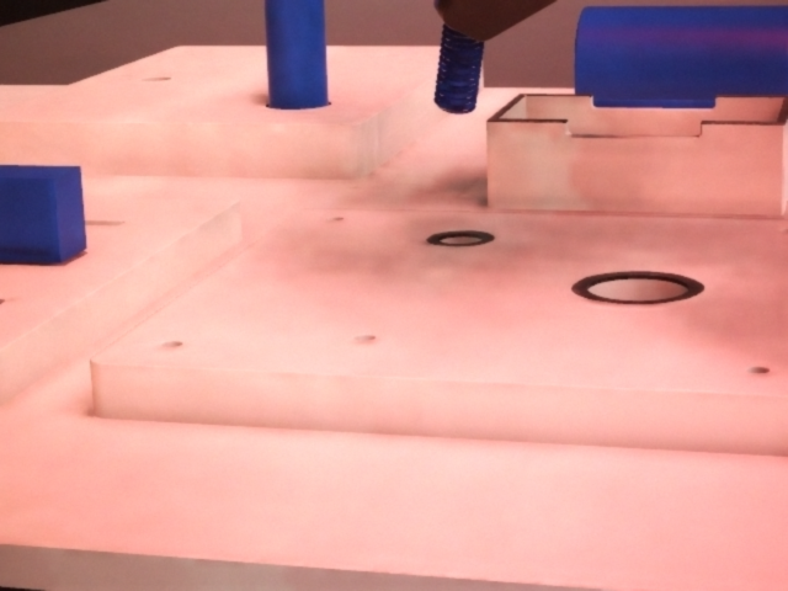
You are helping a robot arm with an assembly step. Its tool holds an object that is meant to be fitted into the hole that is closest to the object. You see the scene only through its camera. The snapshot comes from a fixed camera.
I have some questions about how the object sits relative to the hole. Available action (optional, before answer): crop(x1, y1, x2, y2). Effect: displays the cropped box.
crop(260, 0, 620, 360)
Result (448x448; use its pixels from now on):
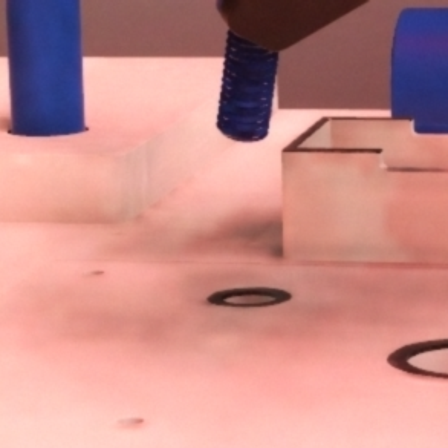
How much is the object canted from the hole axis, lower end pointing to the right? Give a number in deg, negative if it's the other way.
-8
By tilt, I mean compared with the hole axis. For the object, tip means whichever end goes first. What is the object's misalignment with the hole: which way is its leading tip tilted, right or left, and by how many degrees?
Left, 8 degrees
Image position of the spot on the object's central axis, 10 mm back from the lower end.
(249, 71)
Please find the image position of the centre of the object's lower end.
(242, 130)
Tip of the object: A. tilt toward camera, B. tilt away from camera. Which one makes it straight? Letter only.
A
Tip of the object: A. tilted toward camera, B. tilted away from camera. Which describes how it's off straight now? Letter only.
B
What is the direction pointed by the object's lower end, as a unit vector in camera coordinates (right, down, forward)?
[-0.09, 0.82, 0.56]
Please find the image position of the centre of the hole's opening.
(249, 297)
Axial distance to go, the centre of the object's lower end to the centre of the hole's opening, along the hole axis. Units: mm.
25.4 mm
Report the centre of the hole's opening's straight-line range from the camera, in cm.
34.9 cm
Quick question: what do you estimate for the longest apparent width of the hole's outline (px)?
57
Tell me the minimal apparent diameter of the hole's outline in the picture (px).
13
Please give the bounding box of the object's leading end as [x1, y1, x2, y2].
[215, 117, 268, 143]
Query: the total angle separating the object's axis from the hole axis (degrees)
21
